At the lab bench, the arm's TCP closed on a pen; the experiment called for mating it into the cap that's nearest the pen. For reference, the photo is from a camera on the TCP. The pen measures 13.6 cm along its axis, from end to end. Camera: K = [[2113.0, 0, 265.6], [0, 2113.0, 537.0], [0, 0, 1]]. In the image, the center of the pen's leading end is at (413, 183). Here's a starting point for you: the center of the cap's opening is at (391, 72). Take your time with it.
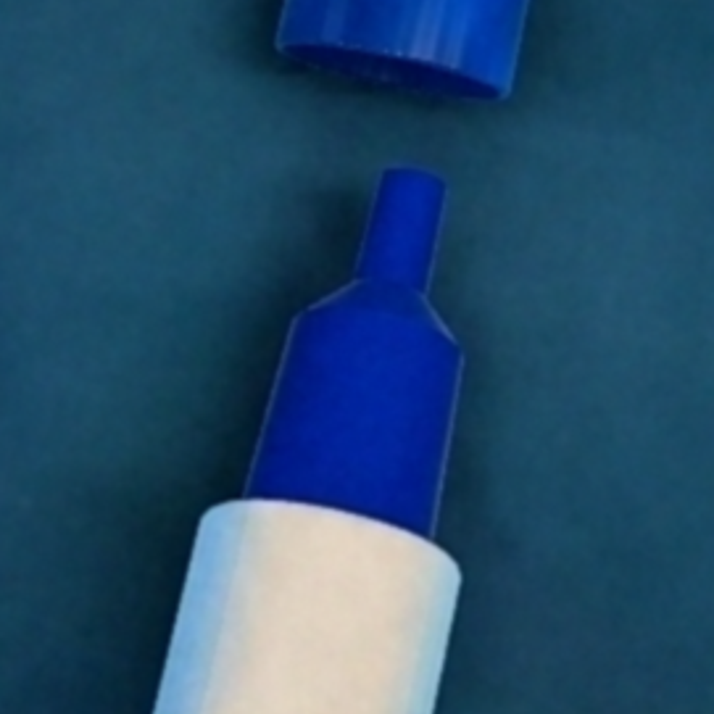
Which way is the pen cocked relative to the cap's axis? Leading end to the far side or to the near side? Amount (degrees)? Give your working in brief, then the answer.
If it were straight, the pen would be seen about 86° from end-on
It's seen about 66° from end-on
Its tail end leans 86 - 66 = 20° to the near side, so its leading end points to the far side
=> Far side, 20°

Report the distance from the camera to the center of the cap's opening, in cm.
12.8 cm

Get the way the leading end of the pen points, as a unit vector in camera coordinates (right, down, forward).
[0.22, -0.95, 0.24]

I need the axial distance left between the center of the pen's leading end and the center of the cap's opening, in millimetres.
6.3 mm

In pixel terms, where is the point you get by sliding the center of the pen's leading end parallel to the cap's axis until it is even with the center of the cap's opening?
(437, 76)

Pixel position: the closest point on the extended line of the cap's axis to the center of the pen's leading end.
(368, 177)
